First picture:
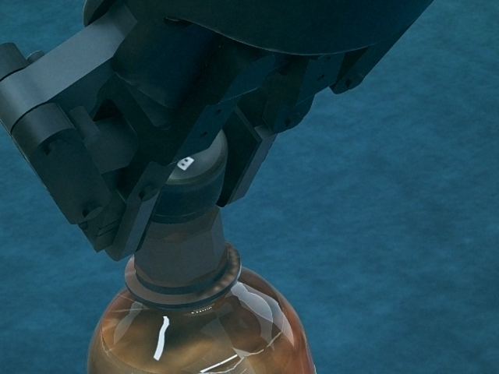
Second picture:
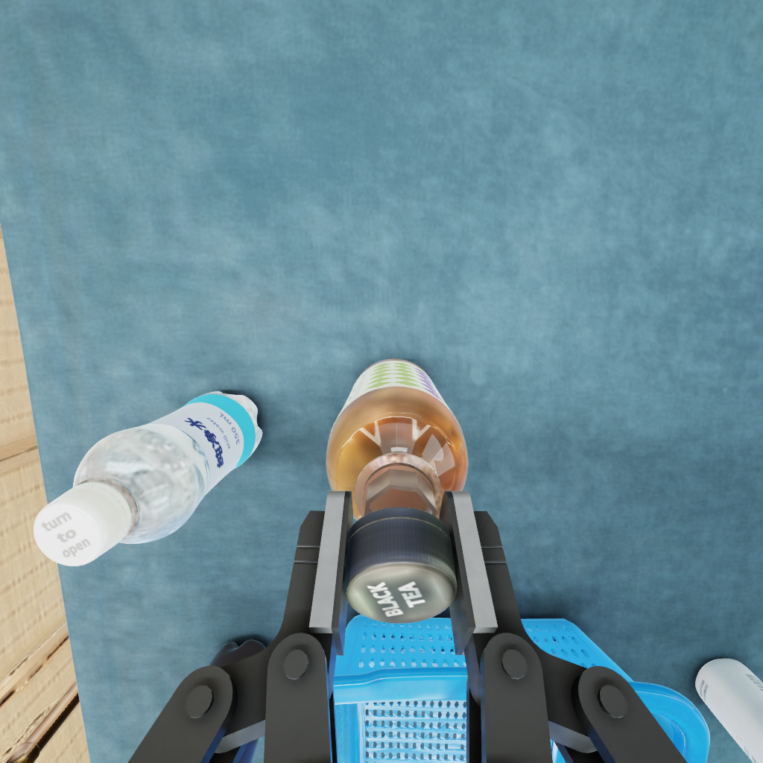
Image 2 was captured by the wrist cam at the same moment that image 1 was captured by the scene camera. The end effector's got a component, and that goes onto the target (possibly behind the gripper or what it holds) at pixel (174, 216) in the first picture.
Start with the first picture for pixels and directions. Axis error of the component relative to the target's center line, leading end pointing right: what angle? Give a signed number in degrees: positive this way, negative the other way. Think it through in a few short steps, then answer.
Leading end at (165, 179)
10 mm back along its center line: (170, 155)
If it were straight, that would be at (160, 148)
The difference has a component of 8.2 px right
At about 3.84 px/mm, that's 8.2 / 3.84 = 2.1 mm
Its rear end leans asin(2.1 / 10) = 12° that way, so its leading end points left
Final answer: -12
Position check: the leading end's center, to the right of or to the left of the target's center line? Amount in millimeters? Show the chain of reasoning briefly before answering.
Leading end at (165, 179), target at (174, 216)
Gap along the axis ≈ 12.5 mm
Pushed straight on, it lands at (171, 217)
Its miss has a component of 2.3 px left
Scale that way ≈ 3.74 px/mm
Offset = 2.3 / 3.74 = 0.6 mm
Final answer: left, 0.6 mm
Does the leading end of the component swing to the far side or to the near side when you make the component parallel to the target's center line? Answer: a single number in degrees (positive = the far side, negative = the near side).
-19
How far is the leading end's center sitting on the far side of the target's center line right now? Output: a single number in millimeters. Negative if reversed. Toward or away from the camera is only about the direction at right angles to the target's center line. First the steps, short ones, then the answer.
The first picture: leading end at (165, 179), target at (174, 216)
The second picture: leading end at (398, 541), target at (399, 519)
Let g be the gap along the axis, d the offset away from the first picture's camera, and s the offset to the right in the first picture
s ≈ -0.6 mm
In the first picture it looks 10.1 mm out along the axis: 0.82 g + 0.58 d = 10.1
In the second picture it looks 5.9 mm out along the axis: 0.49 g - 0.72 d + 0.49 s = 5.9
Solving: g = 12.4 mm, d = -0.1 mm
Final answer: -0.1
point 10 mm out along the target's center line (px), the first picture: (169, 186)
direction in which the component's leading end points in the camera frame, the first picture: [-0.15, 0.61, 0.78]
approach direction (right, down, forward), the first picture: [0.11, 0.81, 0.57]
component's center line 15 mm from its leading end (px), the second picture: (400, 591)
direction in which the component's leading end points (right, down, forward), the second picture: [0.00, -0.53, 0.85]
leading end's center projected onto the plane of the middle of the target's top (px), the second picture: (397, 519)
